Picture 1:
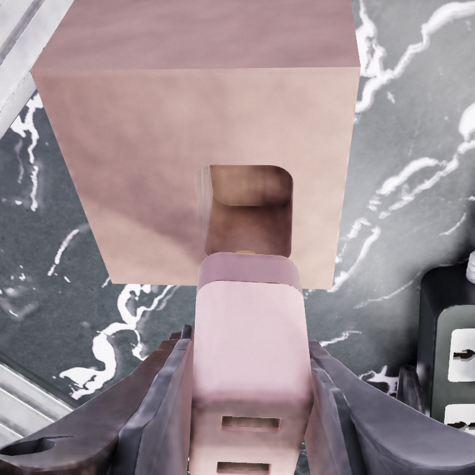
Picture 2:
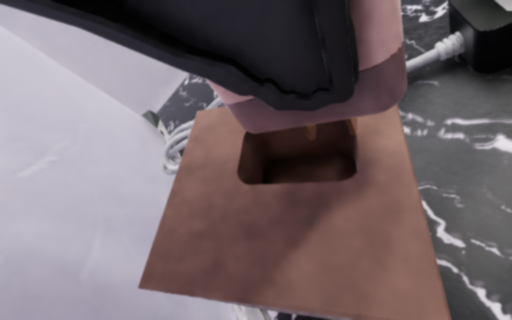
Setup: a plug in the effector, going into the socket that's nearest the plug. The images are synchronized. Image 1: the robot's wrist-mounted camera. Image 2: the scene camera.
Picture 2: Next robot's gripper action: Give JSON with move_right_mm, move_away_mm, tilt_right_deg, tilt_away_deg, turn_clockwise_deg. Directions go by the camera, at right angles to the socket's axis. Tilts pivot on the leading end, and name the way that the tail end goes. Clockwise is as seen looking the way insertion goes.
{"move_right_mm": -13.8, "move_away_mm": 3.5, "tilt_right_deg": 9, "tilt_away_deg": -7, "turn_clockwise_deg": -7}
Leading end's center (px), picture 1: x=243, y=267
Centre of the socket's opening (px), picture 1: x=245, y=219
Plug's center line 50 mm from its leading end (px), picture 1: x=246, y=405
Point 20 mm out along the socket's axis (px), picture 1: x=240, y=270
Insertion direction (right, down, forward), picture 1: [0.07, -0.75, 0.66]
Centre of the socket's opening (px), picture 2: x=294, y=148
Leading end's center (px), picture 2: x=333, y=132
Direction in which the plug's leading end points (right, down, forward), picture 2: [0.49, 0.58, 0.66]
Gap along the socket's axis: 0.8 cm
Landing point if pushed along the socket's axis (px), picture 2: x=335, y=146
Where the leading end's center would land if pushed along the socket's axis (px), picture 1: x=245, y=249
